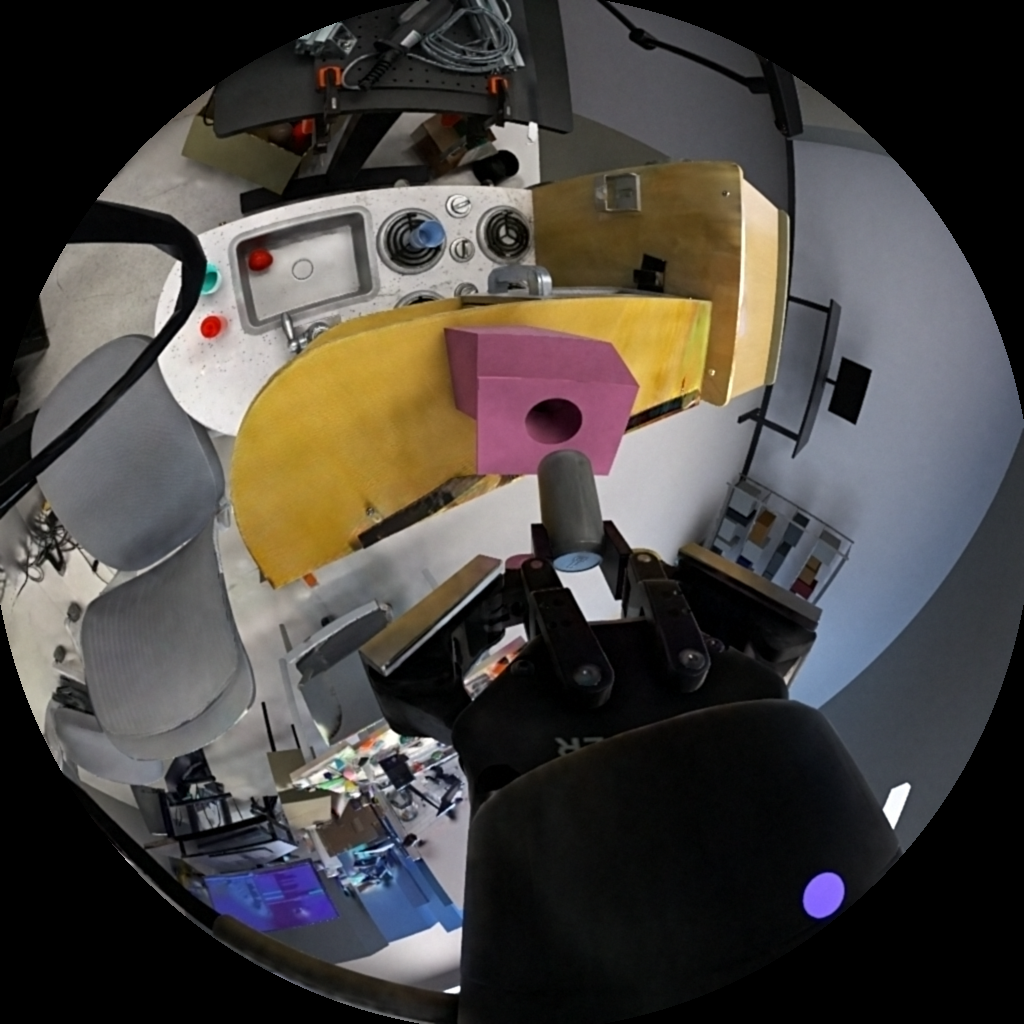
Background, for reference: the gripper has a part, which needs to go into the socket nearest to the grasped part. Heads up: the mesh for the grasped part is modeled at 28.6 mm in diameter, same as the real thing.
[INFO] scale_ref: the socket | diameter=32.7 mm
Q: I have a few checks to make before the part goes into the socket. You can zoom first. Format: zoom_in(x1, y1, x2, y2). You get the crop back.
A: zoom_in(430, 330, 720, 620)
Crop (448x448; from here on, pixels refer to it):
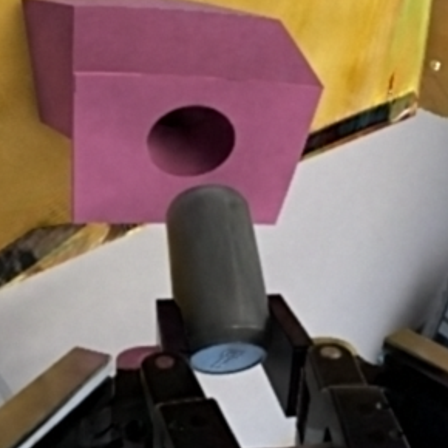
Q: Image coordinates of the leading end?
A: [207, 210]
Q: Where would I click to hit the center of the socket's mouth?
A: [191, 142]
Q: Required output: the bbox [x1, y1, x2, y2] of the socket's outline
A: [146, 105, 235, 176]
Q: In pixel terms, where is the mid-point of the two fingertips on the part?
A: [218, 319]
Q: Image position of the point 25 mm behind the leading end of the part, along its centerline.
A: [216, 272]
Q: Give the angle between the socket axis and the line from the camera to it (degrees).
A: 39
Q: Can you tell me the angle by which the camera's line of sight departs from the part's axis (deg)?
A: 52
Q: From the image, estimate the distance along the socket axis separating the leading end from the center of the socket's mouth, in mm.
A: 27.2
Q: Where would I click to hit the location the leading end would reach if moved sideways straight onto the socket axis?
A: [203, 193]
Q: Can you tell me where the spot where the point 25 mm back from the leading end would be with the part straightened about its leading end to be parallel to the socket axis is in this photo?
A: [220, 267]
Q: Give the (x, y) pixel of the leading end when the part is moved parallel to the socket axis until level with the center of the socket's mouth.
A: [194, 159]
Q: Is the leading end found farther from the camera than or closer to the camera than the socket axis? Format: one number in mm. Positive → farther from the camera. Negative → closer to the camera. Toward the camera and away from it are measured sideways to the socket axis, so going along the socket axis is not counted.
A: 8.0
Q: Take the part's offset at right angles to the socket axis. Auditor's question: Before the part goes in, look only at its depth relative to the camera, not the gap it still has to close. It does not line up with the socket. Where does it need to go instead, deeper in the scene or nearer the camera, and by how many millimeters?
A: Nearer the camera, 8.0 mm
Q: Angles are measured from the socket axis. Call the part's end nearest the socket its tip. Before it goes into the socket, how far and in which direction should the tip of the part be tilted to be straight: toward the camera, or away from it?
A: 6° away from the camera
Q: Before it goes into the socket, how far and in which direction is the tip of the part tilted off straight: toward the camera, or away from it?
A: 6° toward the camera
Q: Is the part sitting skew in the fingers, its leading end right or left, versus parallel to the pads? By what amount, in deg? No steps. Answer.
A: 0°
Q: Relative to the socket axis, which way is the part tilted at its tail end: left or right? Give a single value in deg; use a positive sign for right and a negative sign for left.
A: -4
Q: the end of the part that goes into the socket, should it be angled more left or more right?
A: left
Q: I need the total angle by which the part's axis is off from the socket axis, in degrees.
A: 7
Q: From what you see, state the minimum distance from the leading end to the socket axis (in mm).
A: 8.0
